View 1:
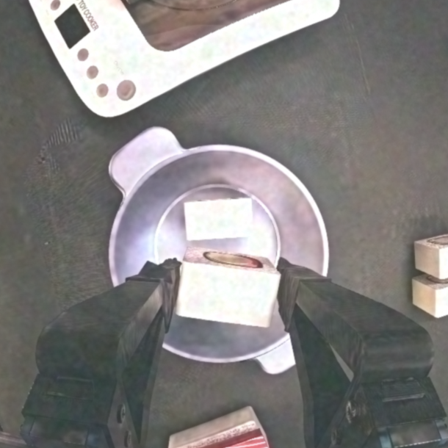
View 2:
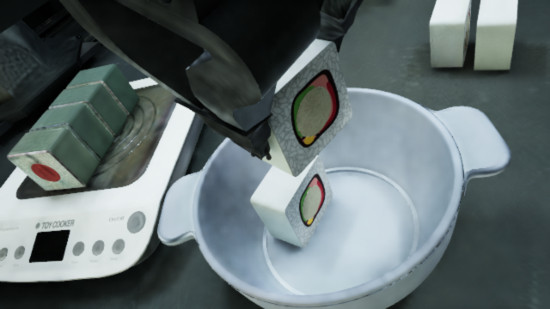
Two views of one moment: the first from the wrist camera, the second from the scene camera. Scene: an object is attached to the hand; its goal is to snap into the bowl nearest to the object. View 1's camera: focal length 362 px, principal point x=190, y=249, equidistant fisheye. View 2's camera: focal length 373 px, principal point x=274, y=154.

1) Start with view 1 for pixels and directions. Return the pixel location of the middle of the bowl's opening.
x=221, y=260
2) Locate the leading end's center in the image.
x=224, y=273
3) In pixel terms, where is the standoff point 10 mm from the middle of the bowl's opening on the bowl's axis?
x=222, y=264
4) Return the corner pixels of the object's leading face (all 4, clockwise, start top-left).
x=188, y=245, x=266, y=257, x=258, y=300, x=181, y=289
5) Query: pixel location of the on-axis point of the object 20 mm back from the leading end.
x=227, y=284
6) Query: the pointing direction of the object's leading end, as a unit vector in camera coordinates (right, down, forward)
[0.03, -0.16, 0.99]
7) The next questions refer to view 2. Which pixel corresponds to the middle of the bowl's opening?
x=313, y=170
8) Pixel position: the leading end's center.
x=305, y=138
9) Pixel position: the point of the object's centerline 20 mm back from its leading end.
x=292, y=101
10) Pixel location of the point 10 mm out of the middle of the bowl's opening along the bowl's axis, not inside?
x=308, y=156
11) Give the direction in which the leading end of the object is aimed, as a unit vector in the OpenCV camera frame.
[0.31, 0.66, 0.68]
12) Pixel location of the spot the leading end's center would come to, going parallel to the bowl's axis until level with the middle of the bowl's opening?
x=318, y=171
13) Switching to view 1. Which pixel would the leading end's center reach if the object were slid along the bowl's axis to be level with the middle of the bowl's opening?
x=221, y=264
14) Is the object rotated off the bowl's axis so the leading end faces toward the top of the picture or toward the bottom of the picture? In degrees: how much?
0°
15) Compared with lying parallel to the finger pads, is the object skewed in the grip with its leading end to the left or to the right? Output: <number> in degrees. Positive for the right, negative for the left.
-1
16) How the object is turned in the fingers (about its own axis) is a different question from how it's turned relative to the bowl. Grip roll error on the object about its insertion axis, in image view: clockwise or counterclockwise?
clockwise
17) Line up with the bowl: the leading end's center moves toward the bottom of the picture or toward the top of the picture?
up
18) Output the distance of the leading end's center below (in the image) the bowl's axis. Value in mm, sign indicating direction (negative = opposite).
2.2
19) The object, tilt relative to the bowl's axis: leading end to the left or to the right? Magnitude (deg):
0°
